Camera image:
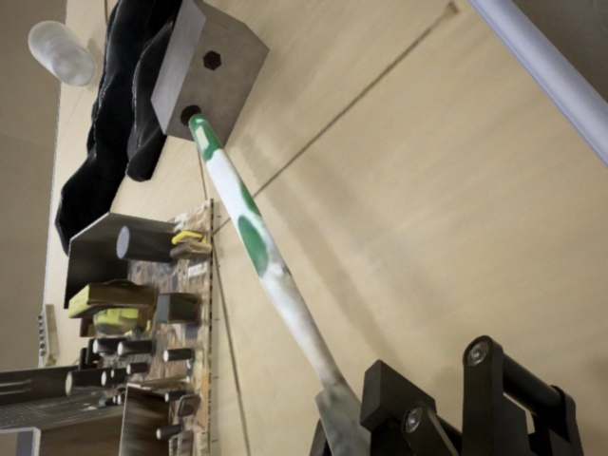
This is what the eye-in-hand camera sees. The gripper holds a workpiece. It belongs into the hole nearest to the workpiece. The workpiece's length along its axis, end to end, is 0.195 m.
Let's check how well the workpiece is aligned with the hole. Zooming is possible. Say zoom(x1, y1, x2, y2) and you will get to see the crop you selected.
zoom(160, 70, 260, 170)
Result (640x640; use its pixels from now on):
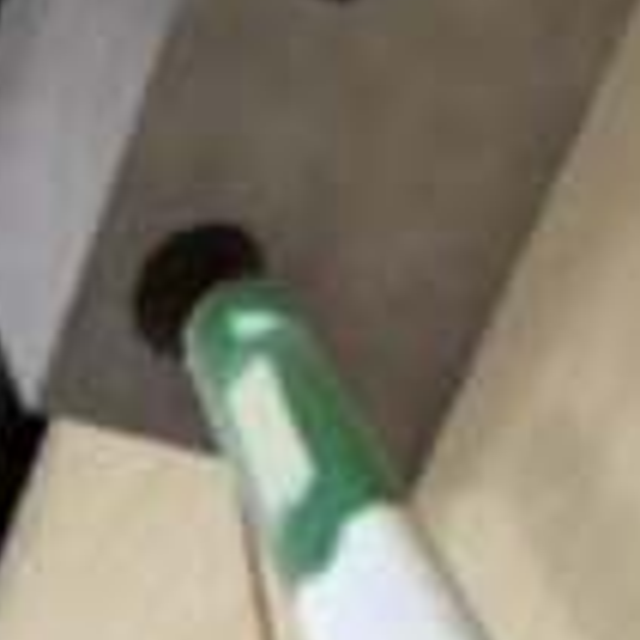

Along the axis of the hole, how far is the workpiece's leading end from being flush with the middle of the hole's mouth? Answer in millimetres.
5.9 mm

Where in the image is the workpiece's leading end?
(239, 333)

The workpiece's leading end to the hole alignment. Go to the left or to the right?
Left

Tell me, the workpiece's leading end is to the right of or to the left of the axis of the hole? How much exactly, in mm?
1.6 mm right

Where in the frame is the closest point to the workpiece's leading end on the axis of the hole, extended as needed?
(215, 324)

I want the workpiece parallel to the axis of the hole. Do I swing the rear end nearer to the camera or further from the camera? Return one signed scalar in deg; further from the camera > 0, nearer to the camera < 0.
+1.8

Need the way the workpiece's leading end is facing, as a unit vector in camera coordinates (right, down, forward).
[-0.43, -0.66, 0.61]

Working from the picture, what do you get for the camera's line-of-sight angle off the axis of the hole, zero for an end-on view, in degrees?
30.9

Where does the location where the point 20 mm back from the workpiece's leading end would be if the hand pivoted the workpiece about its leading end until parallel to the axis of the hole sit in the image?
(301, 457)

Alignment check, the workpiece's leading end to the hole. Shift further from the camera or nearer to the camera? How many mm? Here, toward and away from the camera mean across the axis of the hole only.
1.6 mm nearer

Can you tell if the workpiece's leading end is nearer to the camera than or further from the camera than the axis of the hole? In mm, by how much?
1.6 mm further

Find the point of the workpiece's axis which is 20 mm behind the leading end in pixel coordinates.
(299, 450)

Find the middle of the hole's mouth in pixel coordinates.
(198, 290)
